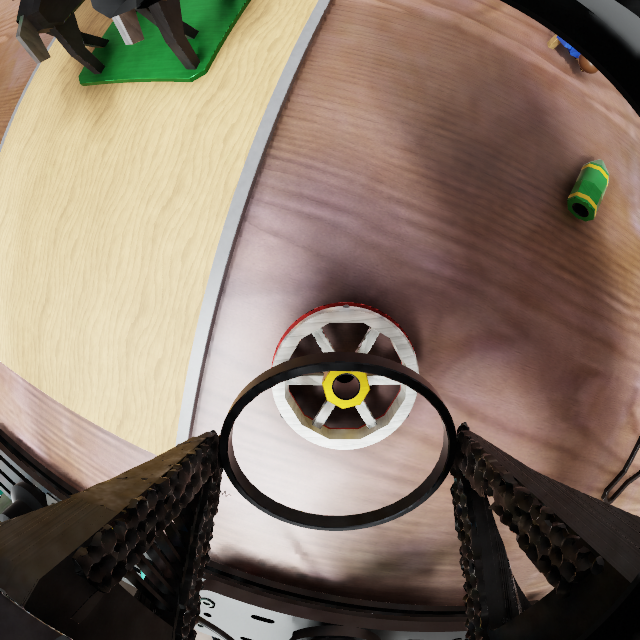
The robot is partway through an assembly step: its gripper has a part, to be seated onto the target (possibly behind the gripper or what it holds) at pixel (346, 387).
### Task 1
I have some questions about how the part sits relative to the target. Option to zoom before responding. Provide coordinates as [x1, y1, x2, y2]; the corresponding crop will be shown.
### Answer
[160, 250, 530, 620]
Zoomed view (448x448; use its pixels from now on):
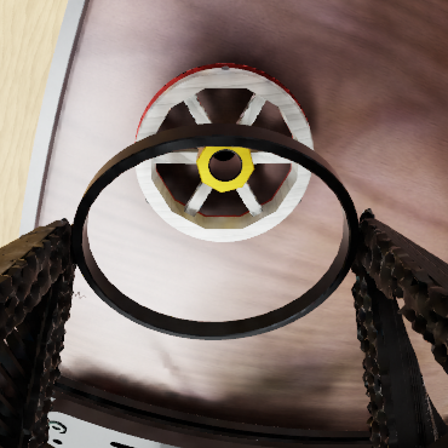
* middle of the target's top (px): (225, 166)
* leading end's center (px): (215, 247)
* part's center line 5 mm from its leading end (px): (216, 261)
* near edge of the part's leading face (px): (205, 122)
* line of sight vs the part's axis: 44.0°
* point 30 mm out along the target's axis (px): (229, 198)
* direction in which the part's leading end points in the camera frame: [0.03, -0.34, 0.94]
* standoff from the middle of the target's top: 39.8 mm
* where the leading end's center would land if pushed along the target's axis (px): (214, 193)
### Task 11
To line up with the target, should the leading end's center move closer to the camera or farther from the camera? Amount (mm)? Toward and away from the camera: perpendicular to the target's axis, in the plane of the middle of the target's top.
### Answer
9.7 mm closer
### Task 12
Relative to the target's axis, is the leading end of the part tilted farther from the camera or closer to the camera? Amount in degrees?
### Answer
14.9° closer
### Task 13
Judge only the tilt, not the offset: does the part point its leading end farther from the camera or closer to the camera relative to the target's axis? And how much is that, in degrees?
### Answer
14.9° closer
